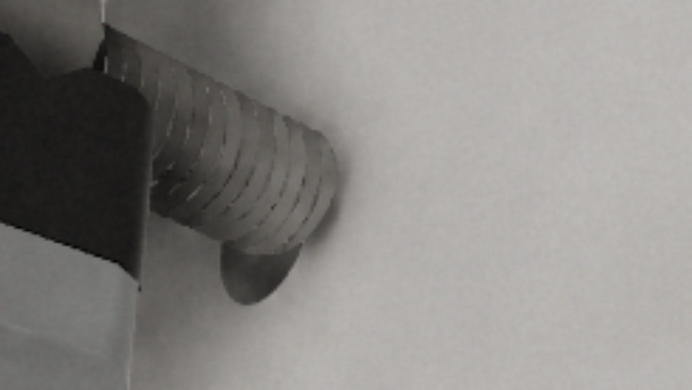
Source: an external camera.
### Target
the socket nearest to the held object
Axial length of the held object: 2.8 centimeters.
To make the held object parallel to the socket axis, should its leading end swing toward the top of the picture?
yes
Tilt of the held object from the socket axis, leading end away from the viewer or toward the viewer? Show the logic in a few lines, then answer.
Leading end at (285, 193)
10 mm back along its center line: (160, 134)
If it were straight, that would be at (141, 144)
The difference has a component of 12.5 px toward the viewer
At about 8.43 px/mm, that's 12.5 / 8.43 = 1.5 mm
Its tail end leans asin(1.5 / 10) = 9° that way, so its leading end points away from the viewer
Final answer: away
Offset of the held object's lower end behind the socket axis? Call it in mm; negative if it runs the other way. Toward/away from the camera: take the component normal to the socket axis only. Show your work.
Leading end at (285, 193), socket at (263, 231)
Gap along the axis ≈ 2.2 mm
Pushed straight in, it lands at (314, 203)
Its miss has a component of 38.3 px toward the viewer
Scale that way ≈ 8.66 px/mm
Offset = 38.3 / 8.66 = 4.4 mm
Final answer: -4.4
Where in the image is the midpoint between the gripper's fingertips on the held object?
(117, 71)
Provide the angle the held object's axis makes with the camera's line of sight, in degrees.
51°
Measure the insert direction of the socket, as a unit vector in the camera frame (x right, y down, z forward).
[0.69, 0.35, 0.64]
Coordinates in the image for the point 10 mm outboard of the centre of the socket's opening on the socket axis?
(123, 184)
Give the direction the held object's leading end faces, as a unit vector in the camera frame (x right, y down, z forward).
[0.55, 0.41, 0.72]
